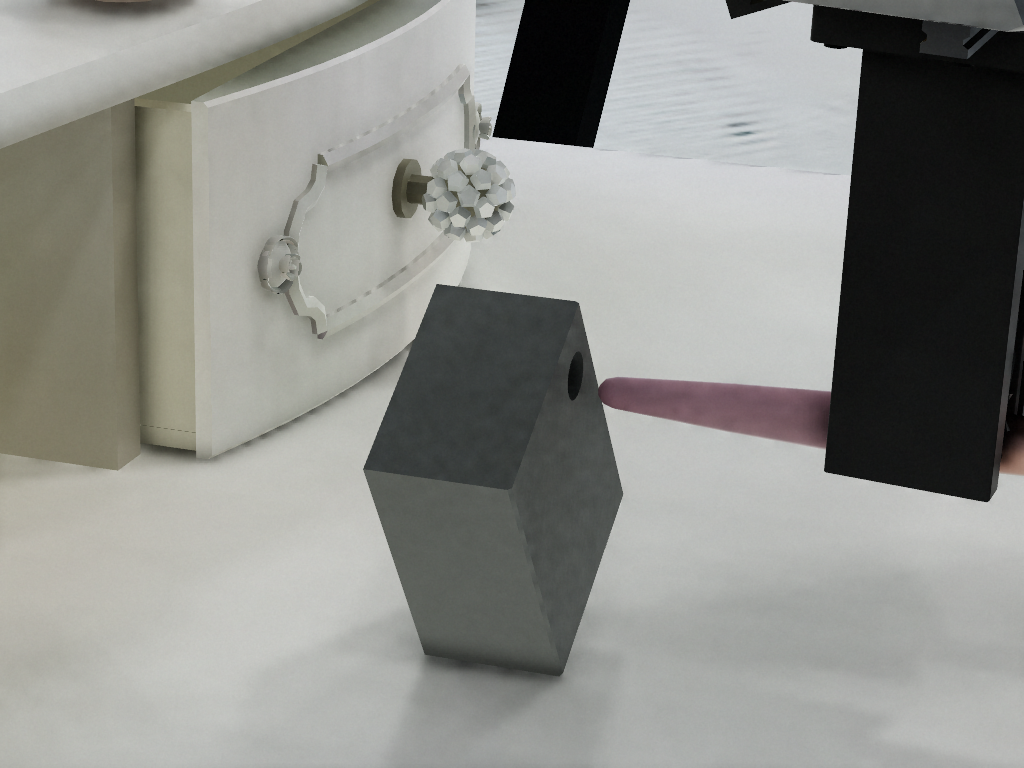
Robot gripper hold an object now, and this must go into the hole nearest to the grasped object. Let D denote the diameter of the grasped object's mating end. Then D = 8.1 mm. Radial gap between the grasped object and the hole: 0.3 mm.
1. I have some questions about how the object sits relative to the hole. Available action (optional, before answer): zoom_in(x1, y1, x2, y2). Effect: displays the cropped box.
zoom_in(520, 240, 800, 520)
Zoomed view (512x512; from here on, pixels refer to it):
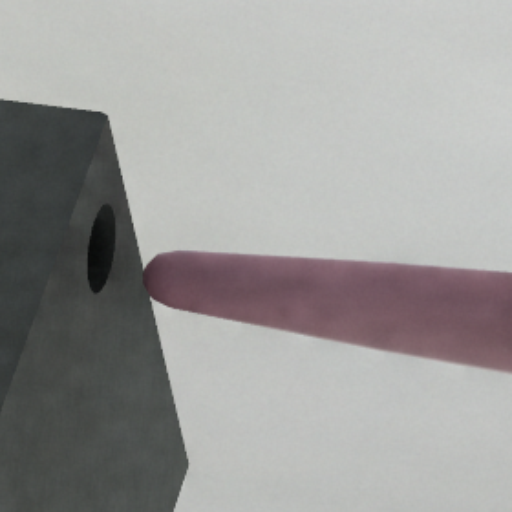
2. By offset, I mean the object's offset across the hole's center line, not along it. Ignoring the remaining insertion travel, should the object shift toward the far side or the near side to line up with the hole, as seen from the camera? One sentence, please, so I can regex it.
It should shift toward the near side.
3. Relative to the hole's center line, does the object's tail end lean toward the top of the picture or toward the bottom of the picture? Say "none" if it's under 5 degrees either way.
none
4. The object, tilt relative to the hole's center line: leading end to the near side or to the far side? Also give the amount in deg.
1 degree to the far side
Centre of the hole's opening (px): (101, 248)
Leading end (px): (146, 275)
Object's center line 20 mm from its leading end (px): (343, 300)
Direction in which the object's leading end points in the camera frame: [-0.94, -0.12, 0.33]
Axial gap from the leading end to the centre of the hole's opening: 2.9 mm
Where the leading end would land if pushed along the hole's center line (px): (118, 271)
